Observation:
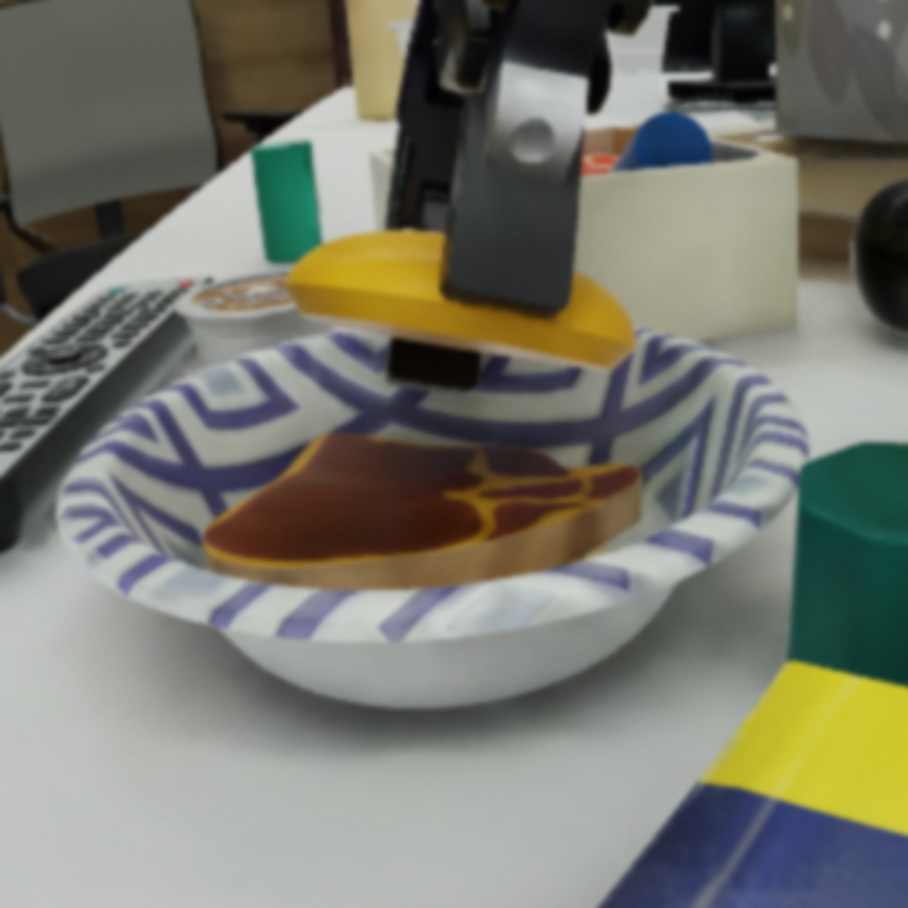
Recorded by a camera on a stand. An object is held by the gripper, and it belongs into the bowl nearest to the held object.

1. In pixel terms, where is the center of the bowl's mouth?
(427,418)

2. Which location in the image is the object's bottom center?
(454,344)

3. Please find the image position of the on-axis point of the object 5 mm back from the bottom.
(459,320)

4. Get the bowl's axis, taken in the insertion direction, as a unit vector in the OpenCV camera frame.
[0.08, 0.93, 0.35]

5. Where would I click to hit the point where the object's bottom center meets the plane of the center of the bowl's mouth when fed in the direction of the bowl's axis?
(460,407)

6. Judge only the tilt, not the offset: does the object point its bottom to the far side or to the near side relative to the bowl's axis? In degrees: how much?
20° to the near side

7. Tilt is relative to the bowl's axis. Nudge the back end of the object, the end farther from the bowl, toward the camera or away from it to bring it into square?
Toward the camera

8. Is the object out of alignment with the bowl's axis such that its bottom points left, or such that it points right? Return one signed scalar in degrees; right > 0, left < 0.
-16

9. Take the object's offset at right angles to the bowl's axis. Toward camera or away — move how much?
4 mm toward the camera.

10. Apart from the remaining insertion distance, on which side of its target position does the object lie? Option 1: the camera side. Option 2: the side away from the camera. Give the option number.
2
